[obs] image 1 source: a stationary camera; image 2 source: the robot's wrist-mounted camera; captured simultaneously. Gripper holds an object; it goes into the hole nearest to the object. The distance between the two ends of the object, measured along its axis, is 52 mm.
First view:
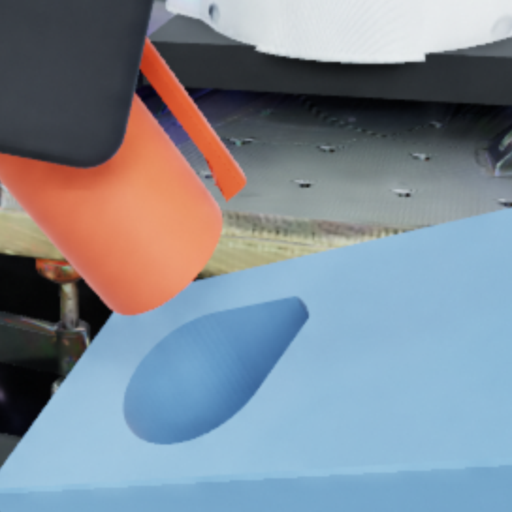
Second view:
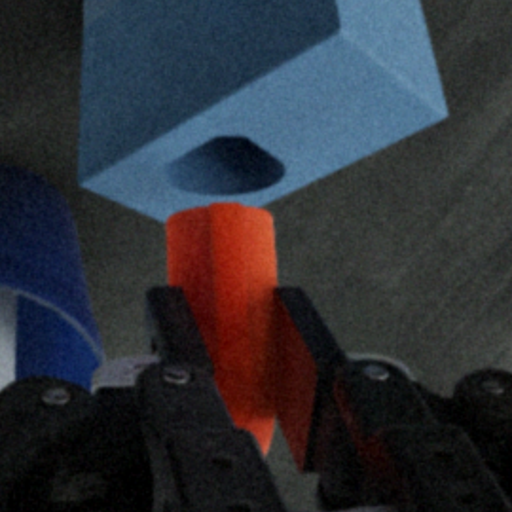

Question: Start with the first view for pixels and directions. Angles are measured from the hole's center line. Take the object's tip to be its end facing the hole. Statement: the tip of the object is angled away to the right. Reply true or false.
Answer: true

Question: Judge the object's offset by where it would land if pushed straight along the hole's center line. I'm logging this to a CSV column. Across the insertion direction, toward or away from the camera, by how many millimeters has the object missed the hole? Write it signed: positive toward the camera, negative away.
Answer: -1.9

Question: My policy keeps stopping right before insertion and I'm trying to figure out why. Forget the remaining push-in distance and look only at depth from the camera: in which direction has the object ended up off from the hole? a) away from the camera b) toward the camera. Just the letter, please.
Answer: a

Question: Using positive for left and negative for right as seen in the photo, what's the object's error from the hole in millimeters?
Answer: -3.9 mm

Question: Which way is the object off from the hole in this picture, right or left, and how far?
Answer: Right, 3.9 mm

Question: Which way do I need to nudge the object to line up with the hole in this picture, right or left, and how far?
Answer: Left, 3.9 mm
